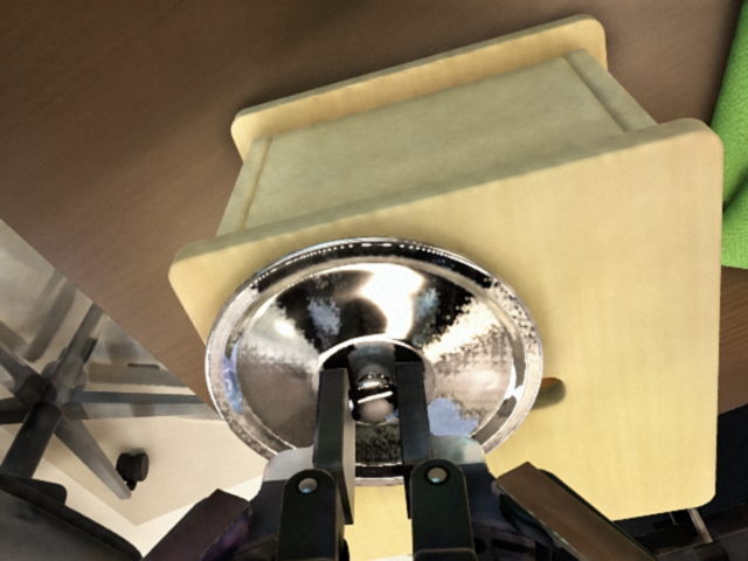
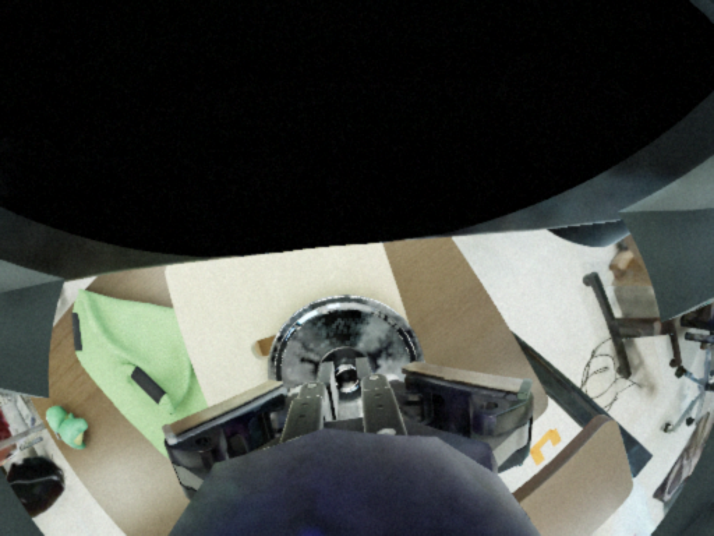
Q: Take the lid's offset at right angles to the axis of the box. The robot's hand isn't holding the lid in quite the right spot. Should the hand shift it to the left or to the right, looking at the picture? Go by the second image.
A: It should shift it to the left.
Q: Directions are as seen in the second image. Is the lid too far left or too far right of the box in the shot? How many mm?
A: Right, 33.8 mm
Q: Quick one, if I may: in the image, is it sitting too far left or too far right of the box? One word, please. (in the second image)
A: right
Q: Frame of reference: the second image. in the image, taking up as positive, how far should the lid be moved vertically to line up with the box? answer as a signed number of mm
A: +17.3 mm
